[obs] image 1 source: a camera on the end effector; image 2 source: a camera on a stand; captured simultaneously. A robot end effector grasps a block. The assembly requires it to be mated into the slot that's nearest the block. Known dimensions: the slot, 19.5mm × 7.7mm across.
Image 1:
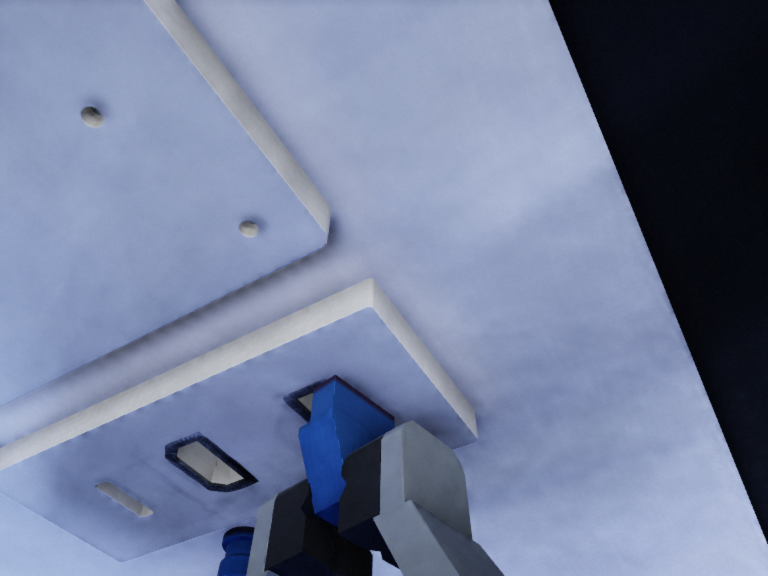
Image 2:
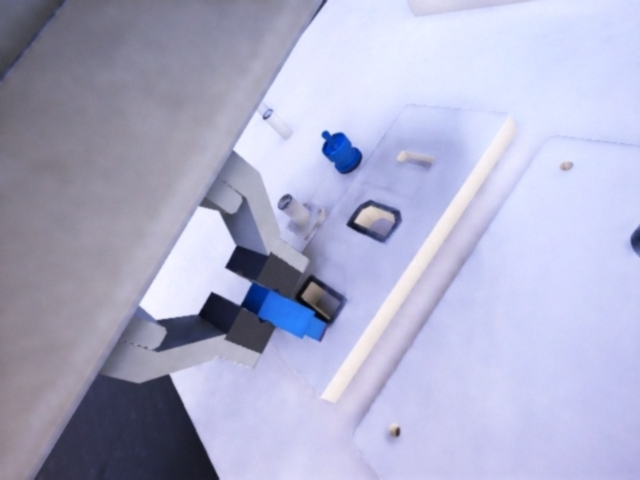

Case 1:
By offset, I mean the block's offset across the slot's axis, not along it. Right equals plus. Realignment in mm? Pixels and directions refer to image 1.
-4.4 mm
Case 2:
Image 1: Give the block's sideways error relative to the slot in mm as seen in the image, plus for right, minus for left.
+4.4 mm
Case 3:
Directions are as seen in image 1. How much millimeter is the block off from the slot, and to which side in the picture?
4.4 mm to the right
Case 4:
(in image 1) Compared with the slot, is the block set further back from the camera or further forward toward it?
Further forward
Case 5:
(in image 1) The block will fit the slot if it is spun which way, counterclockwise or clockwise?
clockwise
